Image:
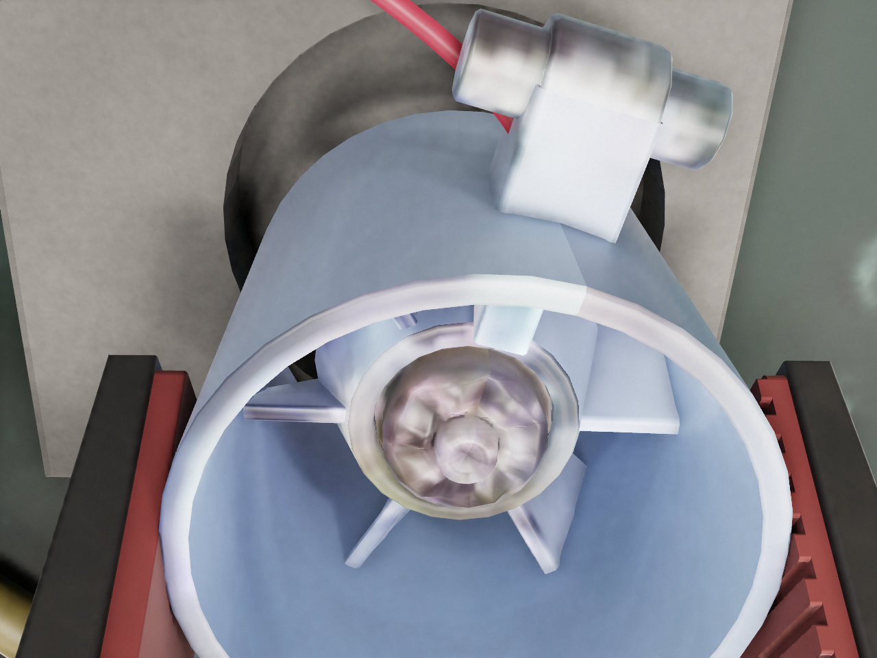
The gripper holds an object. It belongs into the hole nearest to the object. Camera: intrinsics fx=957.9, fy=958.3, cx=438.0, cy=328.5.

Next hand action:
Move the object 10.9 mm closer to the camera. Then guide it straight in.
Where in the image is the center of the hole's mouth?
[445, 232]
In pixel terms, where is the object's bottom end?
[452, 306]
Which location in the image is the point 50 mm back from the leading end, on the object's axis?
[474, 530]
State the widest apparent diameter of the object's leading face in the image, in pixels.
395 px
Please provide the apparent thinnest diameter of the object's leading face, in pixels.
357 px
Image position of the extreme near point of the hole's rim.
[424, 3]
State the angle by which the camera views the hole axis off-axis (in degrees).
22.1°
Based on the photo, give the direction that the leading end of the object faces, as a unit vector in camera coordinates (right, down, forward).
[-0.03, -0.45, 0.89]
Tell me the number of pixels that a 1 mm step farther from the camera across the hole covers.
6.8
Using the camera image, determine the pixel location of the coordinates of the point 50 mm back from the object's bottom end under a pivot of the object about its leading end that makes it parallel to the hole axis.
[474, 539]
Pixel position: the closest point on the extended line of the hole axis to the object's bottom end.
[445, 235]
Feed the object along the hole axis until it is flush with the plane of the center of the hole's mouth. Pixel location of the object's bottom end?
[452, 302]
